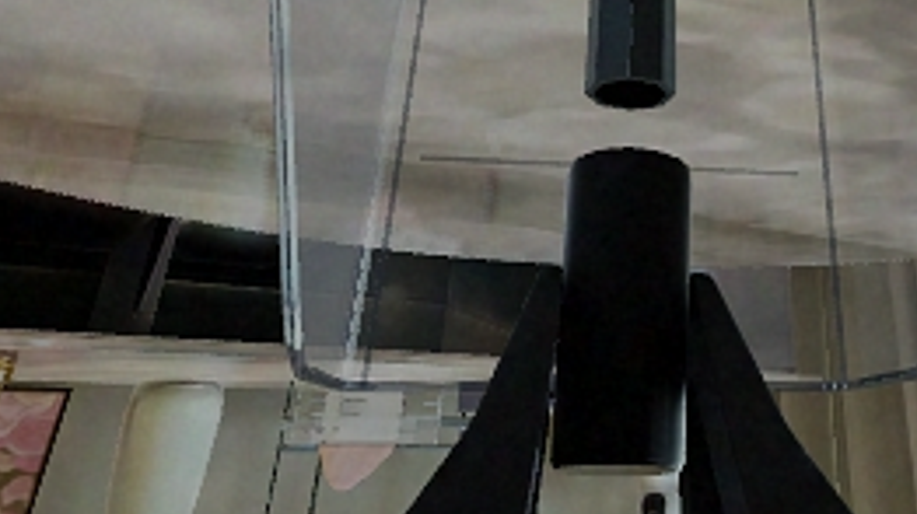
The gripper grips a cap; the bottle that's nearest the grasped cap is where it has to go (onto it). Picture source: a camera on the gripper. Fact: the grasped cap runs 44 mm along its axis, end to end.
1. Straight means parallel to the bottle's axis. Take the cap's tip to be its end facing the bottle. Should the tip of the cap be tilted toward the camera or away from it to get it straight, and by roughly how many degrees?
Toward the camera, 6°
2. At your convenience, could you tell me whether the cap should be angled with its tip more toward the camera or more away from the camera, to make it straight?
Toward
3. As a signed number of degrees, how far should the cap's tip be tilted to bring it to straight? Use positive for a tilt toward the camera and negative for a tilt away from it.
+6°
